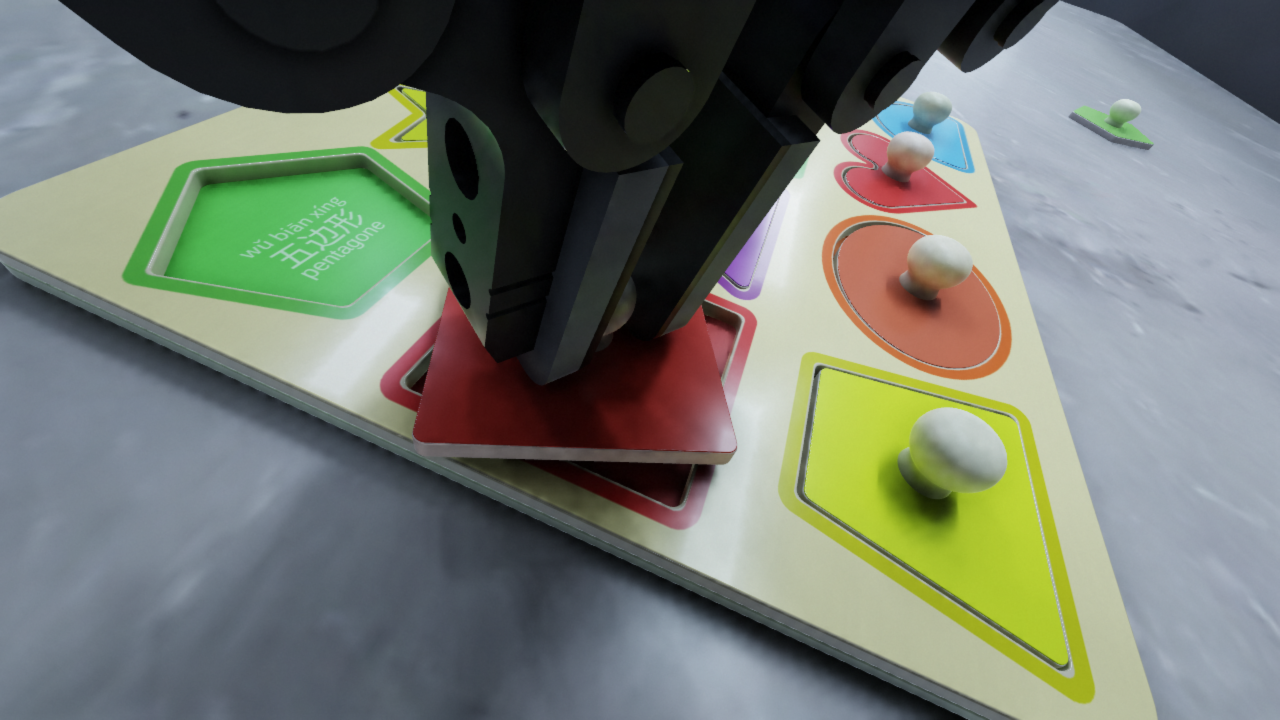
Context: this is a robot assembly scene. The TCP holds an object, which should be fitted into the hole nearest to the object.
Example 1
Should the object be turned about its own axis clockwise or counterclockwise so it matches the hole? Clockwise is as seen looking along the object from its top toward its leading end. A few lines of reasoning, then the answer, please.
Across its leading end, its midline runs from [441, 334] to [705, 355]
Matched to the hole, that would run from [463, 296] to [704, 396]
So it's rolled about 25° counterclockwise
=> clockwise
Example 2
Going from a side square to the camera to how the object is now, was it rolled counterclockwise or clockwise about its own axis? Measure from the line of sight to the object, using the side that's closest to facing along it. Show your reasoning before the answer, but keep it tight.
Across its leading end, its midline runs from [441, 334] to [705, 355]
Square to the camera, that would run from [446, 320] to [707, 369]
So it's rolled about 8° counterclockwise
=> counterclockwise
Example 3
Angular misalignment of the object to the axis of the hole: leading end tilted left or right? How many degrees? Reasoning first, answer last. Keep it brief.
Leading end at [581, 345]
10 mm back along its center line: [589, 298]
If it were straight, that would be at [590, 300]
The difference has a component of 0.5 px left
At about 6.93 px/mm, that's 0.5 / 6.93 = 0.1 mm
Its top leans asin(0.1 / 10) = 1° that way, so its leading end points right
=> right, 1°
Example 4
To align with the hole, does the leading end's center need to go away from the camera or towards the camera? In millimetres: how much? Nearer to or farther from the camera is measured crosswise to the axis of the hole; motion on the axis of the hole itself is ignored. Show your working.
Leading end at [581, 345], hole at [598, 345]
Gap along the axis ≈ 2.2 mm
Pushed straight in, it lands at [579, 354]
Its miss has a component of 12.6 px towards the camera
Scale that way ≈ 4.52 px/mm
Offset = 12.6 / 4.52 = 2.8 mm
=> away, 2.8 mm
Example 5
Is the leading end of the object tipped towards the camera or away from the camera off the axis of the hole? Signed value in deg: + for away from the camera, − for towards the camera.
-2
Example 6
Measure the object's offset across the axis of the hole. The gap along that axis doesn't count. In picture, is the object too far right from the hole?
No
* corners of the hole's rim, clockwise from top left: [542, 232], [744, 316], [681, 512], [398, 384]
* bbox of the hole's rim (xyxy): [398, 232, 744, 512]
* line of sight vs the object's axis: 44°
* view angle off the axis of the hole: 42°
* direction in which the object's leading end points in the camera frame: [-0.21, 0.66, 0.72]
